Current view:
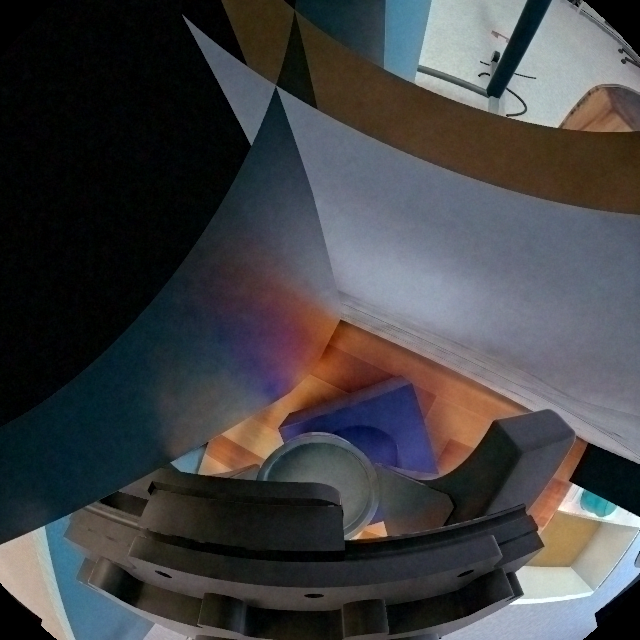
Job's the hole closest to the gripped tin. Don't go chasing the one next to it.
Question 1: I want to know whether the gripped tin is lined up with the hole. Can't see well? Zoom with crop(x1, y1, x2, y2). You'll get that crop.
crop(180, 360, 420, 600)
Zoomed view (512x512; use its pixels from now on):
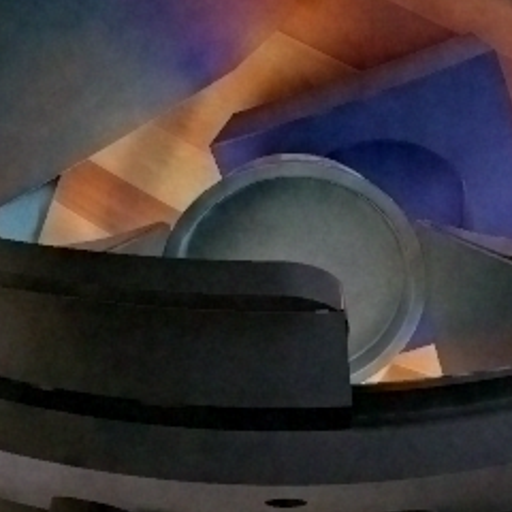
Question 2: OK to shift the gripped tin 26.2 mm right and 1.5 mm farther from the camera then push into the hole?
No. Swing the gripped tin's back end 5° left and 13° farther from the camera, pivoting on its leading end. Then make that move, and slide it straight in.
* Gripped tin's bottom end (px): x=293, y=253
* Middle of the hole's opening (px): x=379, y=226
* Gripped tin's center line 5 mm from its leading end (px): x=293, y=258
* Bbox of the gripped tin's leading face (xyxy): [187, 153, 398, 345]
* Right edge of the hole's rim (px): x=473, y=226
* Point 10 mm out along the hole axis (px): x=380, y=240
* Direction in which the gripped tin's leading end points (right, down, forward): [-0.01, 0.27, 0.96]
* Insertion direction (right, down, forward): [0.09, 0.06, 0.99]
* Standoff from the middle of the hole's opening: 25.0 mm
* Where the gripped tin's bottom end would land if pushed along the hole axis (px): x=300, y=219
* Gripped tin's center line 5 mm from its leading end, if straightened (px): x=291, y=261
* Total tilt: 14°
